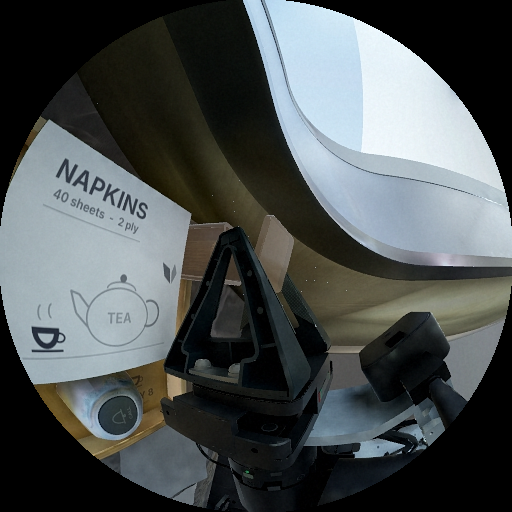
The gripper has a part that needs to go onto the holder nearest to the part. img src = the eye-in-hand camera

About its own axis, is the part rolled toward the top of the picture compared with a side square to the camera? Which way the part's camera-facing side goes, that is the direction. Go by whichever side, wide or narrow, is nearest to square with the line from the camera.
Yes
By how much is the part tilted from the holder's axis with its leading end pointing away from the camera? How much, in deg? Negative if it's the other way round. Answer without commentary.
+15
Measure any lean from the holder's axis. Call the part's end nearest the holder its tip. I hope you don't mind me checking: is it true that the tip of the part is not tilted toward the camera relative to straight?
Yes
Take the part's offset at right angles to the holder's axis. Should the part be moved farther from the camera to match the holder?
Yes
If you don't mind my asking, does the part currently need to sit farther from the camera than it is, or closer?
farther
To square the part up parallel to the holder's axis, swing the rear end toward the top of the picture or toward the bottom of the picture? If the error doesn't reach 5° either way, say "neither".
Up
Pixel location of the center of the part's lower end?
x=271, y=257
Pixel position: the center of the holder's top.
x=233, y=256
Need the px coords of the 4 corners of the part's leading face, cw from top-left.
x=265, y=212, x=290, y=238, x=275, y=292, x=244, y=284
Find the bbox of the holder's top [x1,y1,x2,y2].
[216, 219, 246, 286]
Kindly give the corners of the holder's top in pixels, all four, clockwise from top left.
x=224, y=219, x=246, y=238, x=241, y=286, x=216, y=282
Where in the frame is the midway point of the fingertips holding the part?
x=251, y=245
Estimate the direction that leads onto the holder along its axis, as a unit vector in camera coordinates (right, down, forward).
[-0.95, -0.03, 0.31]
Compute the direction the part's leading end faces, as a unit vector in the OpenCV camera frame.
[-0.83, -0.16, 0.53]
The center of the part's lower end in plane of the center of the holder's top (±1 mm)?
No
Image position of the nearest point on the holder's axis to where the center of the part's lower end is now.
x=275, y=258
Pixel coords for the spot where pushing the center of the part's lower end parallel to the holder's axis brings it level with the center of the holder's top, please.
x=227, y=255
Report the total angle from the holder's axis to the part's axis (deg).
17
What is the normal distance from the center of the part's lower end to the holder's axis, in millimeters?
10.8
